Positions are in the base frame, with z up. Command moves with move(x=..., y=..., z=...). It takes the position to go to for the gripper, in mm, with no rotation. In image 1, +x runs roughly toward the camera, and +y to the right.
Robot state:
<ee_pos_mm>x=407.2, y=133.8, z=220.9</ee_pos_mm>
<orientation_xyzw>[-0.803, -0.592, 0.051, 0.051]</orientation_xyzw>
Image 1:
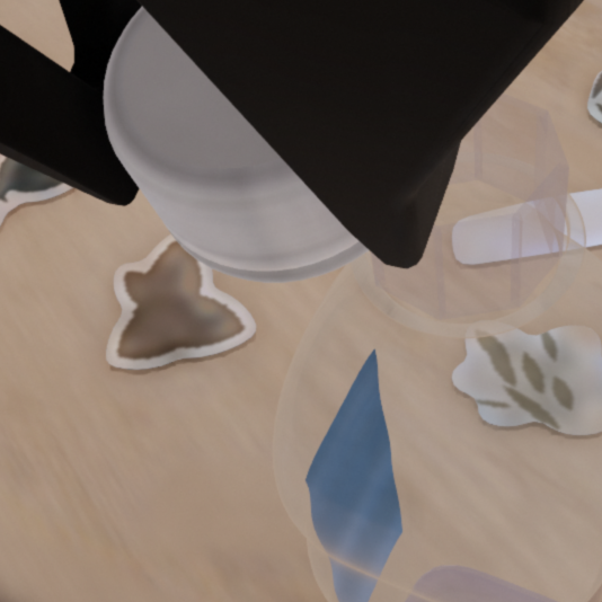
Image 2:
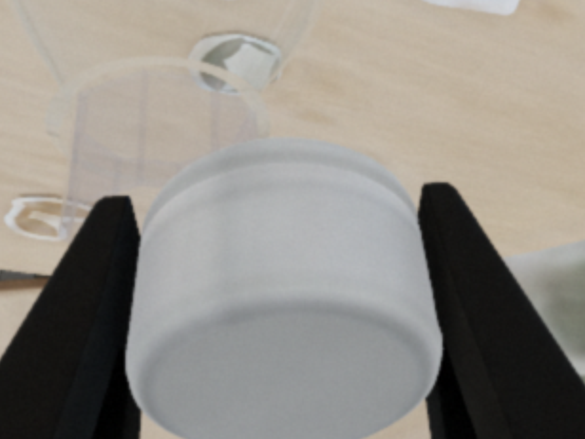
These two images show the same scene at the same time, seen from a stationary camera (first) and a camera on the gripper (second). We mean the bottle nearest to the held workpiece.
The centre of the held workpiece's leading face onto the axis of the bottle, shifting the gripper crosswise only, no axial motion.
move(x=399.4, y=153.4, z=220.9)

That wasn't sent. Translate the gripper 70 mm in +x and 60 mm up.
move(x=477.2, y=133.8, z=280.9)
